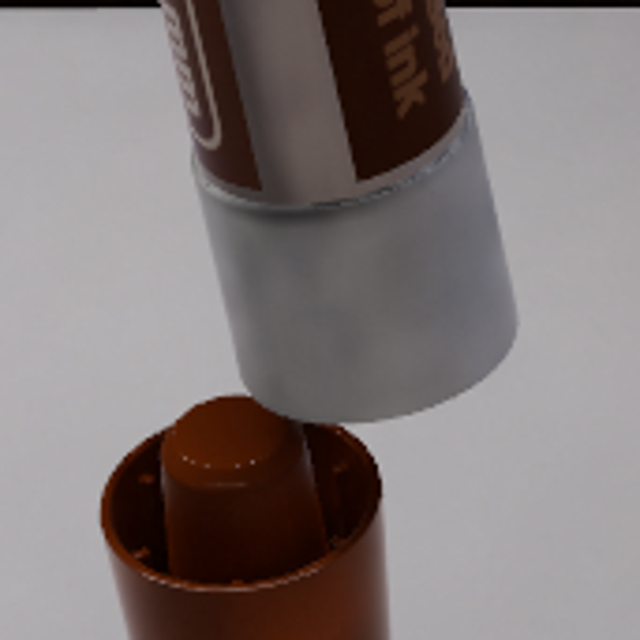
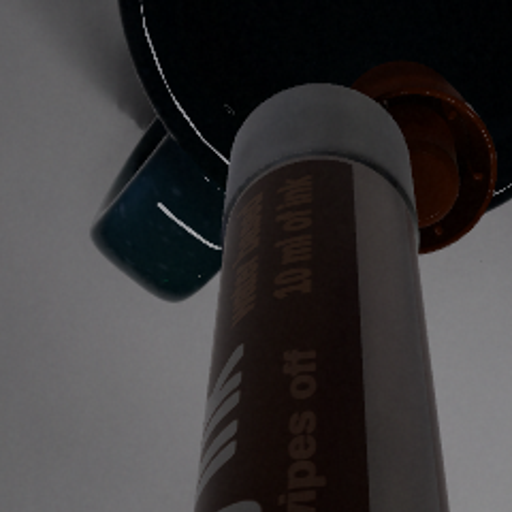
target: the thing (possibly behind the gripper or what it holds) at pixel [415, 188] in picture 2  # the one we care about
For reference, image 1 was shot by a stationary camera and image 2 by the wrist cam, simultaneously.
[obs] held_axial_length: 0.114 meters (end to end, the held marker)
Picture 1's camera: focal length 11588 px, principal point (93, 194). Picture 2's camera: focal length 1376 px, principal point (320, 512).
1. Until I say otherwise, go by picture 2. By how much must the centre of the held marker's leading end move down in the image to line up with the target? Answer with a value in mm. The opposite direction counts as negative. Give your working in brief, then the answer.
Leading end at (319, 170), target at (415, 188)
Gap along the axis ≈ 3.3 mm
Pushed straight on, it lands at (319, 161)
Its miss has a component of 26.5 px up in the image
Scale that way ≈ 9.75 px/mm
Offset = 26.5 / 9.75 = 2.7 mm
Answer: +2.7
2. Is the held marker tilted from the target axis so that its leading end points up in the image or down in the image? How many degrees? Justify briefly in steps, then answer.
Leading end at (319, 170)
50 mm back along its center line: (321, 464)
If it were straight, that would be at (319, 362)
The difference has a component of 106.5 px down in the image
At about 13.19 px/mm, that's 106.5 / 13.19 = 8.1 mm
Its tail end leans asin(8.1 / 50) = 9° that way, so its leading end points up in the image
Answer: 9 degrees up
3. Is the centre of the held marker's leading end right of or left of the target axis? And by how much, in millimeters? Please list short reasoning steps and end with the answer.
Leading end at (319, 170), target at (415, 188)
Gap along the axis ≈ 3.3 mm
Pushed straight on, it lands at (319, 161)
Its miss has a component of 96.4 px left
Scale that way ≈ 9.8 px/mm
Offset = 96.4 / 9.8 = 9.8 mm
Answer: 9.8 mm left
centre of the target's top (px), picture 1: (230, 430)
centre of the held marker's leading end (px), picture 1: (379, 348)
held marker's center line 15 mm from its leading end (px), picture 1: (334, 146)
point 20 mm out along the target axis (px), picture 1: (195, 184)
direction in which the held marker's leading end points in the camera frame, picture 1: [0.20, 0.84, 0.50]
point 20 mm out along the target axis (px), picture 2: (429, 248)
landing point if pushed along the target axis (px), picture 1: (385, 388)
